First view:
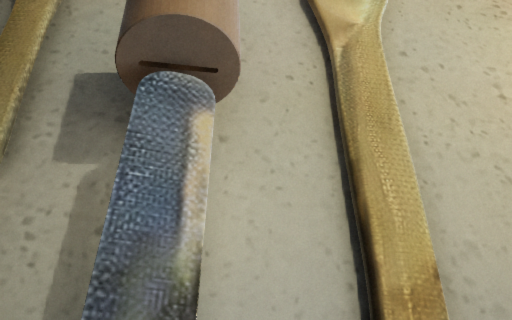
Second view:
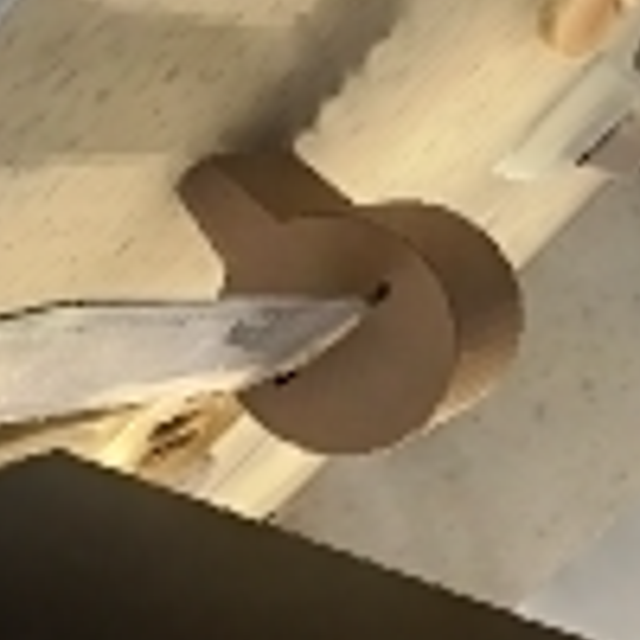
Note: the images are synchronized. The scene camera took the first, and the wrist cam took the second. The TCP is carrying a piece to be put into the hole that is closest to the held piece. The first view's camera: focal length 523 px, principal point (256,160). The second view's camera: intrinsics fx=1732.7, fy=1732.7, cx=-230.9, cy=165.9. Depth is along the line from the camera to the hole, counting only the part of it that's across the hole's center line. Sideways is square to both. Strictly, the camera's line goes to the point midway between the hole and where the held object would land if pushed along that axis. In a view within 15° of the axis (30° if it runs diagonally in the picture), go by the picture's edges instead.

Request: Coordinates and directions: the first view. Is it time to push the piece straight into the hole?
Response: Not yet. Tilt the piece's rear end 3° closer to the camera, pivoting on its leading end. Roll it 5° counterclockwise, as seen from its rear end. Then slide it straight in.
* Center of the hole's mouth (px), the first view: (178,67)
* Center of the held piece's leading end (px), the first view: (178,73)
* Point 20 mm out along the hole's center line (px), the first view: (175,106)
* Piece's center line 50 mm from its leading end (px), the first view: (164,192)
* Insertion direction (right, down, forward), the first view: [-0.04, -0.76, 0.65]
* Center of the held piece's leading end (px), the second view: (322,338)
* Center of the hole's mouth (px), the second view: (330,335)
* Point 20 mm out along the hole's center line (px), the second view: (291,349)
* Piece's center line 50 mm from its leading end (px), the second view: (209,359)
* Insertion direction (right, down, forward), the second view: [0.59, -0.03, 0.81]
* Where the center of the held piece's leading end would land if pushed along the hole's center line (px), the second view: (328,336)
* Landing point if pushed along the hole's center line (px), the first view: (179,67)
